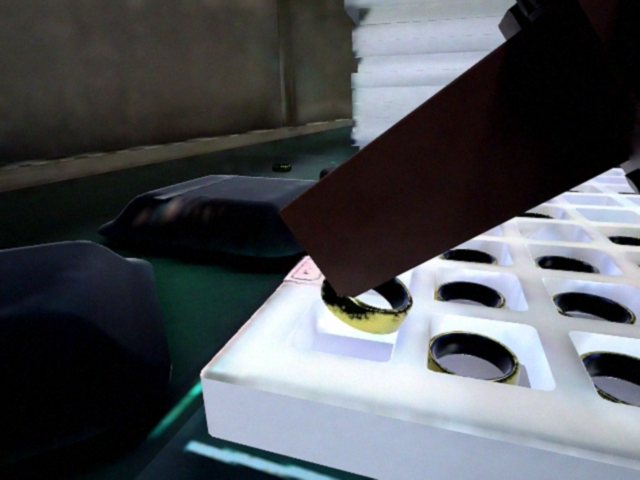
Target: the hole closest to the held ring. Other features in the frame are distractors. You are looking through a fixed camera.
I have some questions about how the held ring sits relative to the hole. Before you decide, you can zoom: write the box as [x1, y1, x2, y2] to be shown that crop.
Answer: [260, 170, 550, 460]
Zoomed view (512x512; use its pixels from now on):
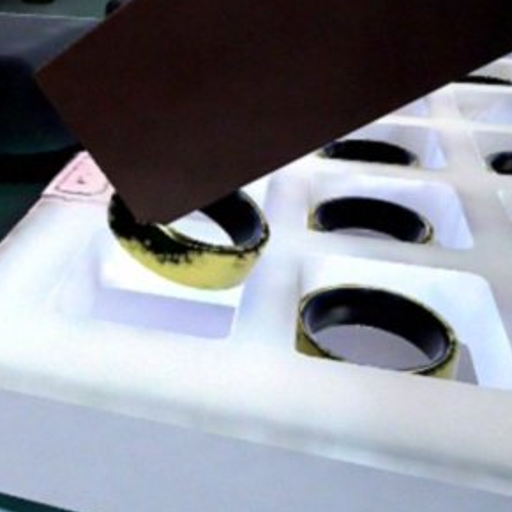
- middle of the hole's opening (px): (154, 274)
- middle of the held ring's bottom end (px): (178, 238)
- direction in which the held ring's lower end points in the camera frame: [-0.33, 0.84, 0.43]
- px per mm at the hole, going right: 6.3
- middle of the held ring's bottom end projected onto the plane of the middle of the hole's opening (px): (178, 285)
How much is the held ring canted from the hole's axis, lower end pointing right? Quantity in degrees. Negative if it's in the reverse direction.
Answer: -21
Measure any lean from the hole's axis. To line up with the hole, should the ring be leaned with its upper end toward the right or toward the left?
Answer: Its upper end should be leaned toward the left.
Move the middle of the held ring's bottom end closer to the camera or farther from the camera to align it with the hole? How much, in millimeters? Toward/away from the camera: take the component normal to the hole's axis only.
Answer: 2.8 mm farther
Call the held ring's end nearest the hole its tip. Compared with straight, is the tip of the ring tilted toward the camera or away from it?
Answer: The tip is tilted 6° away from the camera.
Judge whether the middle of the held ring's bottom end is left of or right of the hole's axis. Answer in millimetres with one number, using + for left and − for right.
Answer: -3.6
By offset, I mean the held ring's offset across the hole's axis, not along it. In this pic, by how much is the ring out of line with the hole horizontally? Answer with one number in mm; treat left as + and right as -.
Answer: -3.6 mm
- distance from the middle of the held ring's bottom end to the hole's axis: 4.6 mm
